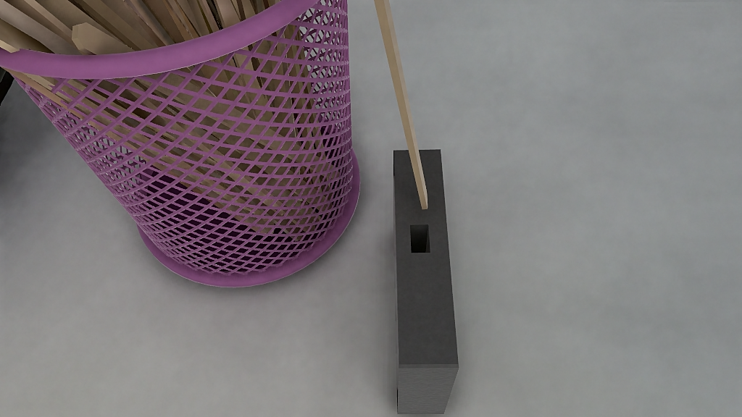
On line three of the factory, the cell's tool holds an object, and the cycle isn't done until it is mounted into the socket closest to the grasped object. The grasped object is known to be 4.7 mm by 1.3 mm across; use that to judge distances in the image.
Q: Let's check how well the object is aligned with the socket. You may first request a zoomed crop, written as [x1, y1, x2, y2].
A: [350, 120, 520, 290]
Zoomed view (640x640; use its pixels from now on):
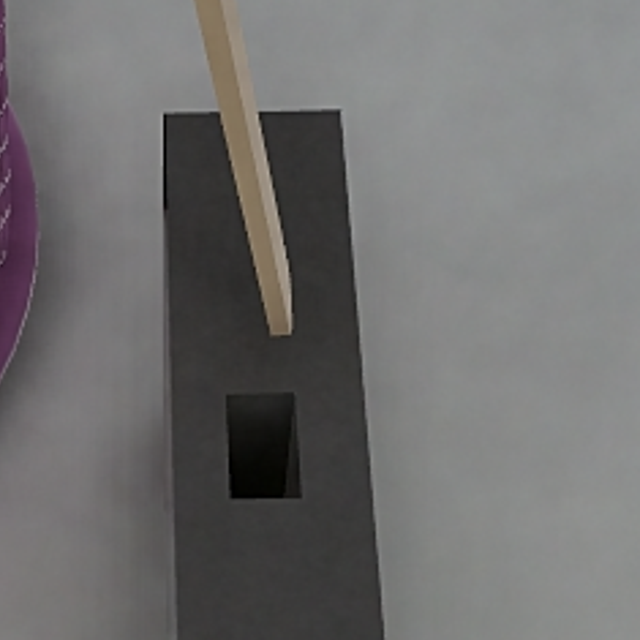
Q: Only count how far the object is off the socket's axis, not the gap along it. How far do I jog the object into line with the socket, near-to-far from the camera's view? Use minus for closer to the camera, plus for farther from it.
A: -10 mm
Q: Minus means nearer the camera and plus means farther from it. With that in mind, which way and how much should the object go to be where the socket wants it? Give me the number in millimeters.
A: -10 mm
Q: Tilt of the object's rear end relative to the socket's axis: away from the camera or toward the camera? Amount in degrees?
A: Toward, 10.1°
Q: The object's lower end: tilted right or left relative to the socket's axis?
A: Right
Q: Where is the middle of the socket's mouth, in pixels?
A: (263, 445)
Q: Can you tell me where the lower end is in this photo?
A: (282, 312)
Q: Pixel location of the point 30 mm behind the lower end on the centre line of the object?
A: (235, 92)
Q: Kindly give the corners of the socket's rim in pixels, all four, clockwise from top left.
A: (225, 394), (295, 392), (301, 498), (230, 499)
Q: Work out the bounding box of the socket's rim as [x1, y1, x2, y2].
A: [225, 392, 301, 499]
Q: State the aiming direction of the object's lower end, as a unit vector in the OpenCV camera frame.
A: [0.17, 0.39, 0.90]
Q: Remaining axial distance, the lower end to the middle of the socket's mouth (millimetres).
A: 2 mm
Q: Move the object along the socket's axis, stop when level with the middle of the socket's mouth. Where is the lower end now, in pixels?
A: (280, 326)
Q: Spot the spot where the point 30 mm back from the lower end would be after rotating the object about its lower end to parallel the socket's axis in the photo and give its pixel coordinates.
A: (308, 17)
